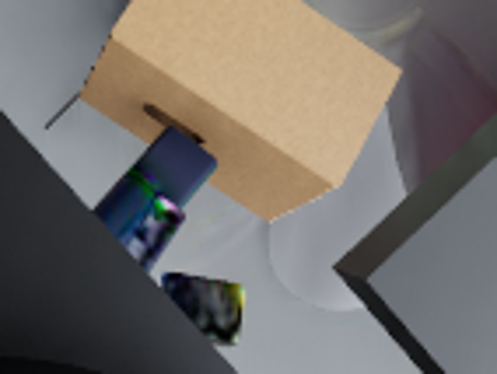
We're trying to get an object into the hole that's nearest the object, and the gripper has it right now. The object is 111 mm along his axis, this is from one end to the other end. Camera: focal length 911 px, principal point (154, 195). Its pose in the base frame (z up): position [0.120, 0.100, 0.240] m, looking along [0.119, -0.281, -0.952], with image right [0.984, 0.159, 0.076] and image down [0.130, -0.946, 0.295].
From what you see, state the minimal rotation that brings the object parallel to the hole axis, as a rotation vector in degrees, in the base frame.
[9, 1, 10]

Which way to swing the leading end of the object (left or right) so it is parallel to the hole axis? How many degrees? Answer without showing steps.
left, 9°

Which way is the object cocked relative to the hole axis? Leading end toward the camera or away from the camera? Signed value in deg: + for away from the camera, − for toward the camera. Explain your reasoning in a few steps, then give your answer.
If it were straight, the object would be seen about 68° from end-on
It's seen about 58° from end-on
Its back end leans 68 - 58 = 10° toward the camera, so its leading end points away from the camera
Final answer: 10

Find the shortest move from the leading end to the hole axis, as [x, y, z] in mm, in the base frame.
[-5.6, 1.1, -3.0]

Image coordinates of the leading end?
(193, 145)

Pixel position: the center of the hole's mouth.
(173, 125)

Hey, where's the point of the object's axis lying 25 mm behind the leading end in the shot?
(124, 223)

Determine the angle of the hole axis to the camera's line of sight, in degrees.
68°

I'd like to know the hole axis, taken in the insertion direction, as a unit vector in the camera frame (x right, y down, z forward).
[0.49, -0.81, 0.31]

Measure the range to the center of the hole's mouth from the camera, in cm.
20.0 cm

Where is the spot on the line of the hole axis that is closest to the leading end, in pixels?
(168, 134)

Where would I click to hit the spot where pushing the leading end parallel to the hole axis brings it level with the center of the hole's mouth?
(199, 136)
